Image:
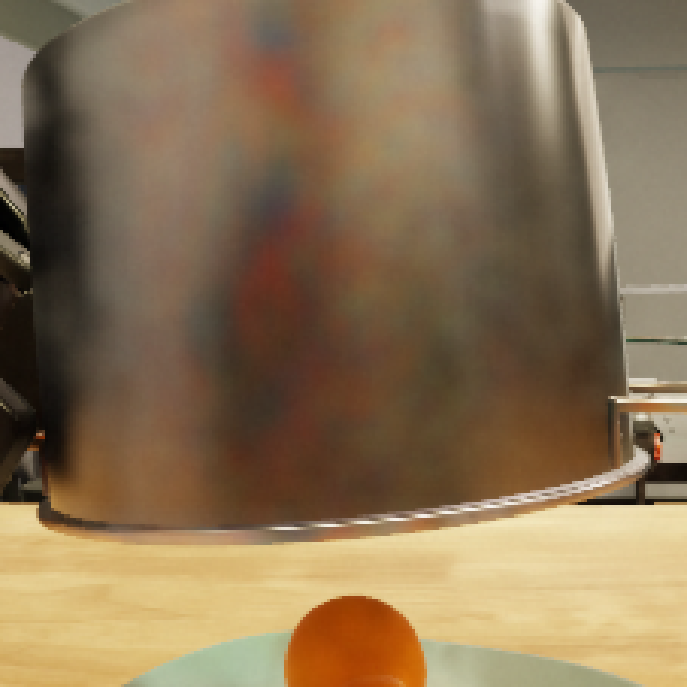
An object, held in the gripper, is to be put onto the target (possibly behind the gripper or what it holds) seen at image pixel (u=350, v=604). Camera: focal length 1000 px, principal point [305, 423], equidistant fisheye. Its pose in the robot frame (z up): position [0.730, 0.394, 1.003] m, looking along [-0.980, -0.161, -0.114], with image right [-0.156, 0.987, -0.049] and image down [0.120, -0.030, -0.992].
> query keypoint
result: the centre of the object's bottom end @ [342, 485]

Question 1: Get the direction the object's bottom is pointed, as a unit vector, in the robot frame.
[0.04, 0.05, -1.00]

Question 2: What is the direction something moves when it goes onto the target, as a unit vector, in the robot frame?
[0.00, 0.00, -1.00]

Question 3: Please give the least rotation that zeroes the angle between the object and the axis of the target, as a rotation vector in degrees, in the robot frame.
[-3, 2, 0]

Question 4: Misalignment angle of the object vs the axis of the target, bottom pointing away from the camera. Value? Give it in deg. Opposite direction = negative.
-2.7

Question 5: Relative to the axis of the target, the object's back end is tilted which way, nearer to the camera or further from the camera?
Further

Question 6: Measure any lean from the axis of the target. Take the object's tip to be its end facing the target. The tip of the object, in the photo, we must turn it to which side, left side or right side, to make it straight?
left

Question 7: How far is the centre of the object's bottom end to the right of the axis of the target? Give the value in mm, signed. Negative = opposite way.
-0.5
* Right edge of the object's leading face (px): [636, 457]
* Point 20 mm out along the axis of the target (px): [345, 484]
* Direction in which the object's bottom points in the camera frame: [0.09, 0.99, 0.07]

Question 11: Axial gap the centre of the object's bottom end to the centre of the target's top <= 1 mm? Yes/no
No
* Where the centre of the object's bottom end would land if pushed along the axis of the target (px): [347, 605]
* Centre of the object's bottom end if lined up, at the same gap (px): [345, 485]
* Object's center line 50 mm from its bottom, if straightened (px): [327, 169]
